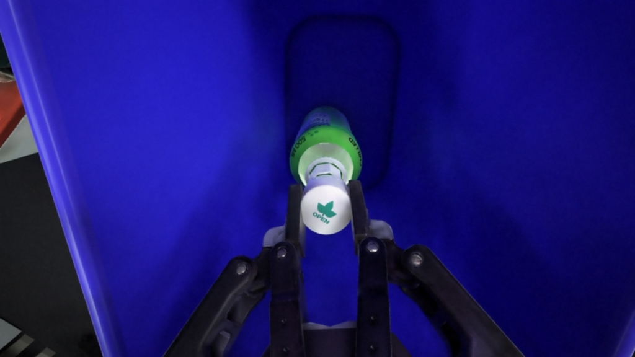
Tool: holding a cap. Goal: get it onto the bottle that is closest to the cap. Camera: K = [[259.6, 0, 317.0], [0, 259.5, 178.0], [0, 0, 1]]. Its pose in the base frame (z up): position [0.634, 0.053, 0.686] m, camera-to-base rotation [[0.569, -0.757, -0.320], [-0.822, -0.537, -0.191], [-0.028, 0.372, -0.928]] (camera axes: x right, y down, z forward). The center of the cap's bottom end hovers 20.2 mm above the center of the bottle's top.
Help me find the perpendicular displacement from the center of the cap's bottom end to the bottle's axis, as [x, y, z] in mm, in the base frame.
[-1.7, -0.8, 0.0]

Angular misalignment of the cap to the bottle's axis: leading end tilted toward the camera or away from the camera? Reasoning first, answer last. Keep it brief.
Leading end at (326, 197)
20 mm back along its center line: (326, 210)
If it were straight, that would be at (326, 213)
The difference has a component of 3.2 px toward the camera
At about 1.59 px/mm, that's 3.2 / 1.59 = 2.0 mm
Its back end leans asin(2.0 / 20) = 6° that way, so its leading end points away from the camera
=> away

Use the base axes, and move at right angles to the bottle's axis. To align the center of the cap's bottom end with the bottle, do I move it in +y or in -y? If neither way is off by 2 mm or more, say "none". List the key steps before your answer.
Move right ≈ -0.4 mm, along [0.59, -0.81, 0.00]
Move away from the camera ≈ 1.9 mm, along [-0.81, -0.59, 0.00]
y: -0.4 × -0.81 + 1.9 × -0.59 = -0.8 mm
=> none
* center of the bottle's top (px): (325, 187)
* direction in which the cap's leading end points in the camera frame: [0.05, -0.28, 0.96]
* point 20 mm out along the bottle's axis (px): (325, 200)
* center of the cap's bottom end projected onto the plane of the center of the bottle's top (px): (326, 184)
